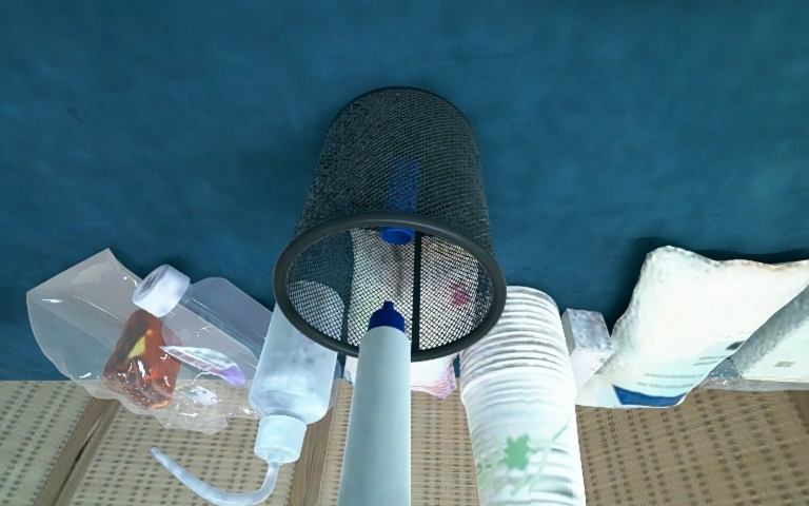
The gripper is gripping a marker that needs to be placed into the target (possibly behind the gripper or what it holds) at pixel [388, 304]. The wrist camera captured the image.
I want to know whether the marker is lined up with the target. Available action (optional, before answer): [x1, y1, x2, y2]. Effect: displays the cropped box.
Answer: [180, 60, 540, 420]
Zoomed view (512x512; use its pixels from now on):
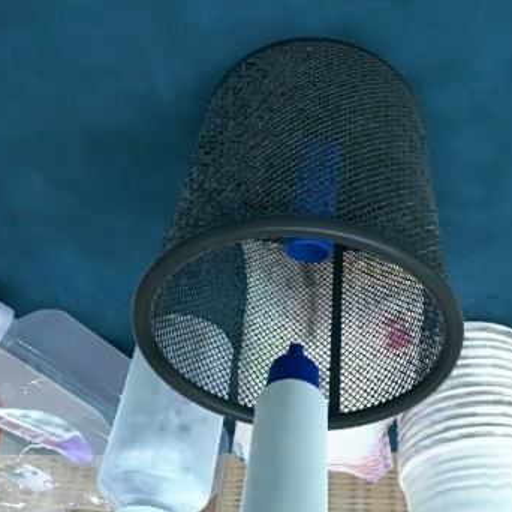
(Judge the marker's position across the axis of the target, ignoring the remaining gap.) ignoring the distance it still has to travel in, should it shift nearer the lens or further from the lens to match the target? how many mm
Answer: further from the lens, 4.5 mm
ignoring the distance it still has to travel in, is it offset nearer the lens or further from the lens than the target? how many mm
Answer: nearer the lens, 4.5 mm
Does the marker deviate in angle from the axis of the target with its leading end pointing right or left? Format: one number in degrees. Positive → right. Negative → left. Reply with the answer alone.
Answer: -1
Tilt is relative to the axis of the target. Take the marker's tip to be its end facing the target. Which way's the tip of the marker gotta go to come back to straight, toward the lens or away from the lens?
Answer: Toward
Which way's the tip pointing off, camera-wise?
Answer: Away from the camera.
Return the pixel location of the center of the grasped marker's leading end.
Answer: (295, 348)
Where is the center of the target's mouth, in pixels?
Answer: (296, 348)
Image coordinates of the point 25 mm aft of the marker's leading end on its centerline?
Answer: (291, 411)
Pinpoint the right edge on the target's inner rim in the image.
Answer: (446, 361)
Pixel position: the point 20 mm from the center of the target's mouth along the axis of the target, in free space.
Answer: (291, 412)
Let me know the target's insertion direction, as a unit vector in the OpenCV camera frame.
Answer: [0.04, -0.72, 0.69]
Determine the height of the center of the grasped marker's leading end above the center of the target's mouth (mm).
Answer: 3.2
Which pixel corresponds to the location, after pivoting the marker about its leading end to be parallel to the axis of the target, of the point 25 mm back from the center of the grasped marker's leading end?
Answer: (288, 432)
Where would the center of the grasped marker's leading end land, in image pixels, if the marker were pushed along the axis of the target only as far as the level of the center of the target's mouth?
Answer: (296, 338)
